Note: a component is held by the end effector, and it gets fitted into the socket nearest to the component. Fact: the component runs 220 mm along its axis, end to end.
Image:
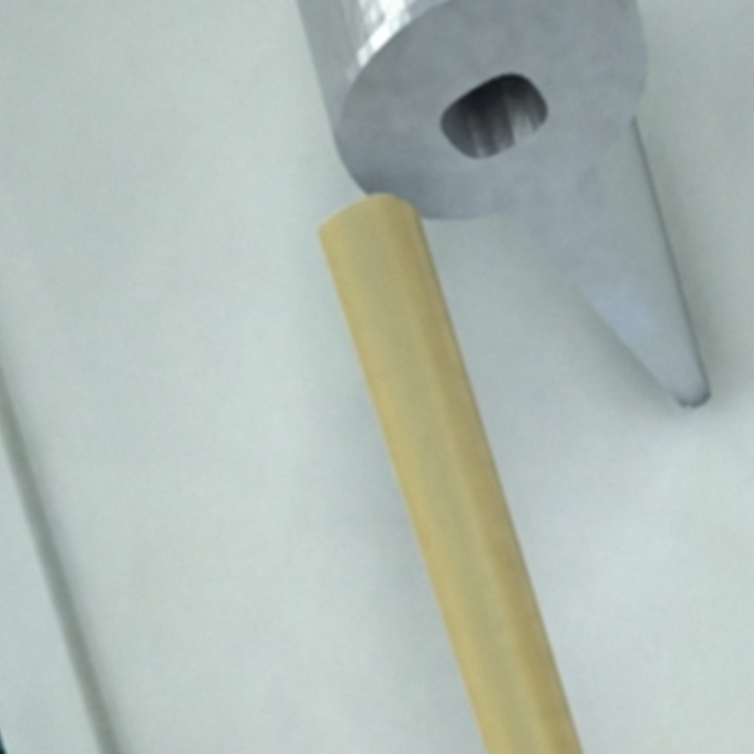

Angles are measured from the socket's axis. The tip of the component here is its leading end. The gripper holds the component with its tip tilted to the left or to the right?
The tip is tilted to the left.
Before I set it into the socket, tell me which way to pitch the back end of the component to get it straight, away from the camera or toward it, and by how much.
Toward the camera by 9.0°
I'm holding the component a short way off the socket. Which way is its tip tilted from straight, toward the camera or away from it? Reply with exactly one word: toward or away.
toward
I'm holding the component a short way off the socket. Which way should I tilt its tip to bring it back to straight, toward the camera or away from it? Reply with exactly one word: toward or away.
away
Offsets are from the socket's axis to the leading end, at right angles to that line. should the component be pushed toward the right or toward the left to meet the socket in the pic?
toward the right
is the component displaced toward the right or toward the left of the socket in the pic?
toward the left
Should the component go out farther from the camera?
Yes
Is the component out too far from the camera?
No
